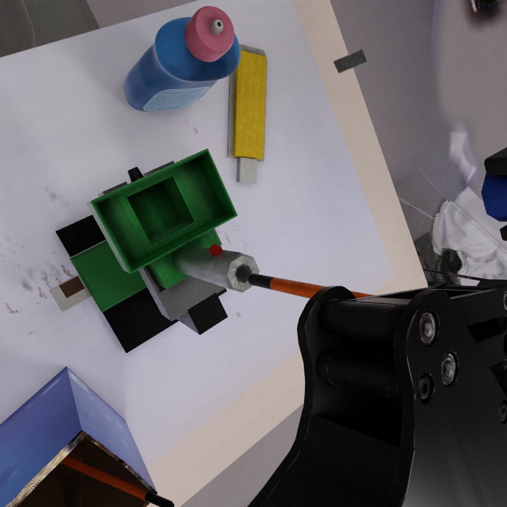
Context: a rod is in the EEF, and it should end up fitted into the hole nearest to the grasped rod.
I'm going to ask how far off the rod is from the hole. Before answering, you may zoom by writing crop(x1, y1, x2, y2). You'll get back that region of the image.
crop(190, 220, 290, 320)
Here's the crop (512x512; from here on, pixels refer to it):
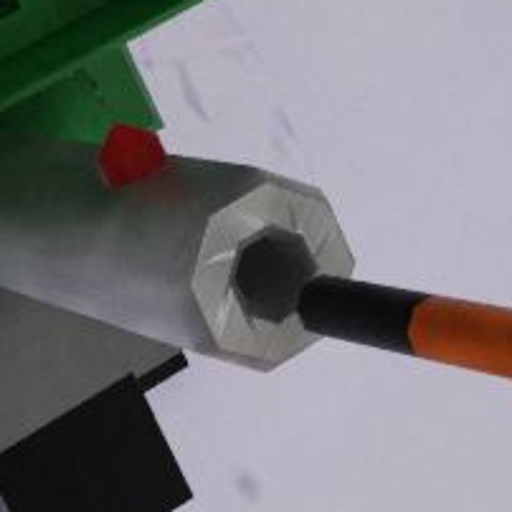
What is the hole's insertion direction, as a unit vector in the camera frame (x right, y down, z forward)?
[-0.47, -0.07, 0.88]
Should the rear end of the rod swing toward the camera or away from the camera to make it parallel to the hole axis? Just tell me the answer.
Toward
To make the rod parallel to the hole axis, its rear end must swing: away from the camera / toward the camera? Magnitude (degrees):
Toward, 2°
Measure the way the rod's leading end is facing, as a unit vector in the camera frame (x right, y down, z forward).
[-0.50, -0.05, 0.87]
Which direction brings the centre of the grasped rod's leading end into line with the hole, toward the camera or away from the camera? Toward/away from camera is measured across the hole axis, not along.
Toward
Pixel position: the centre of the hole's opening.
(274,273)
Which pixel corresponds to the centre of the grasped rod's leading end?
(311,302)
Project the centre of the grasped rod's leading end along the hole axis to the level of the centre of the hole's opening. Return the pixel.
(289,297)
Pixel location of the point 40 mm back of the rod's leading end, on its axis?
(500,341)
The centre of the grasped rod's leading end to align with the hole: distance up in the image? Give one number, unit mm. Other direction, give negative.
2
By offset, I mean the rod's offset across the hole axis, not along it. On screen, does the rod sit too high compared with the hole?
No
